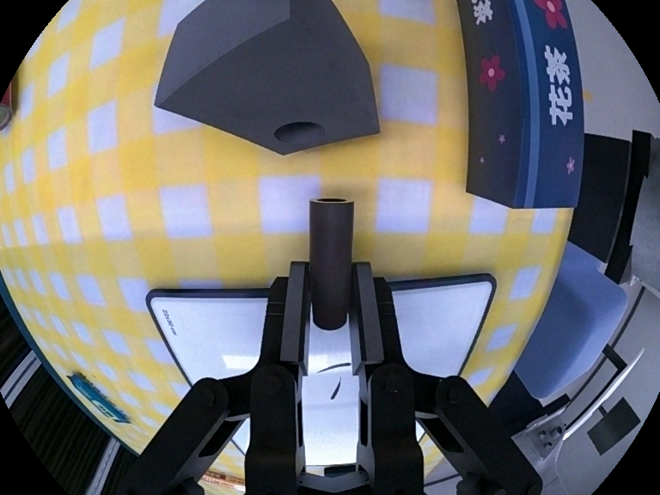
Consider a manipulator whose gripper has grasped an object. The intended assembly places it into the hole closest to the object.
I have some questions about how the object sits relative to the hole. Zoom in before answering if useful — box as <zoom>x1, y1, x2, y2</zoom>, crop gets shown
<zoom>150, 10, 530, 390</zoom>
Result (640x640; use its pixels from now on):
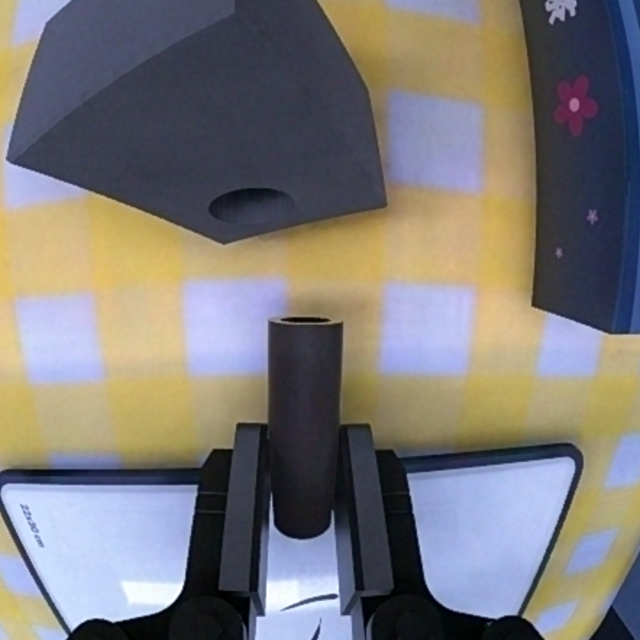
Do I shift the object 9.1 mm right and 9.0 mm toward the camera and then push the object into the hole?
No. That move goes the wrong way. Swing the object's back end 4° right and 14° toward the camera, pivoting on its leading end. Move the object 9.1 mm left and 9.0 mm toward the camera. Then guide it straight in.
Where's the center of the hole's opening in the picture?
x=251, y=207
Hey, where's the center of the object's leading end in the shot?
x=305, y=317
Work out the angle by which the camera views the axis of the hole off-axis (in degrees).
65°
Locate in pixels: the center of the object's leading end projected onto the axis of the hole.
x=256, y=312
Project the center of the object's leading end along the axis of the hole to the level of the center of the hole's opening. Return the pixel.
x=298, y=222
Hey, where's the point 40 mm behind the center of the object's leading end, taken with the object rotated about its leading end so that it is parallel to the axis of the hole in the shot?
x=318, y=514
